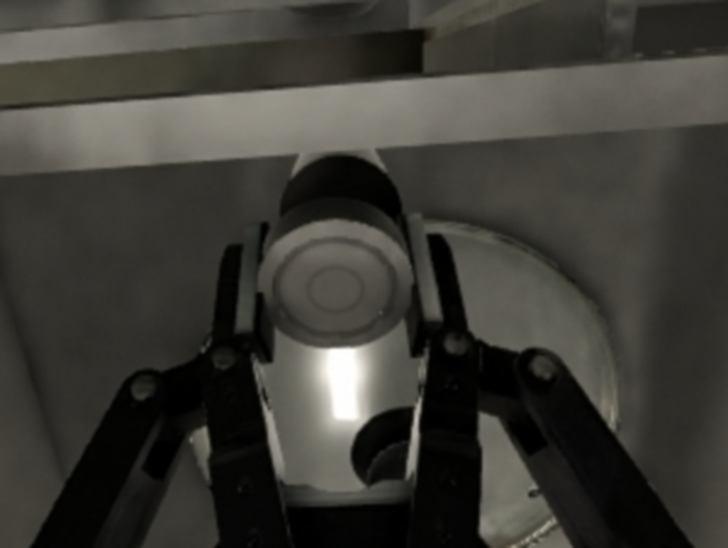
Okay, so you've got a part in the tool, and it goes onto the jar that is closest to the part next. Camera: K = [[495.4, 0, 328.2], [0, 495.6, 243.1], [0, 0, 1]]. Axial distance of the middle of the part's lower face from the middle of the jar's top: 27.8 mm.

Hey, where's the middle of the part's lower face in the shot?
(334, 263)
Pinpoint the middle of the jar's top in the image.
(340, 216)
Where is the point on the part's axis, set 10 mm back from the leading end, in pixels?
(335, 284)
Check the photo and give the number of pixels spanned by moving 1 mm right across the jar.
3.0
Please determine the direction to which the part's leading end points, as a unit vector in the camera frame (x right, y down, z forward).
[0.00, -0.51, 0.86]
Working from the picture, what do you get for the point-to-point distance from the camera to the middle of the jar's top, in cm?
16.3 cm
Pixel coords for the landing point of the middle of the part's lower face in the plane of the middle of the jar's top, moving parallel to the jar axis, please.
(334, 233)
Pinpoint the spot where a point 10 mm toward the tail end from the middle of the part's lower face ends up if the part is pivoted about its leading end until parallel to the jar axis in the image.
(334, 277)
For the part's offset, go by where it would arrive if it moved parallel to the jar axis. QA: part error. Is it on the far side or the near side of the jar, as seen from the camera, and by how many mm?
Far side, 5.6 mm
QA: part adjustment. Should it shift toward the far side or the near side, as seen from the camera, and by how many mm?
Near side, 5.6 mm
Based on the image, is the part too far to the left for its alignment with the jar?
Yes
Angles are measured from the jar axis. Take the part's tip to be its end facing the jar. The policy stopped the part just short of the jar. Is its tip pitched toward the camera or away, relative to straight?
Its tip is pitched toward the camera.
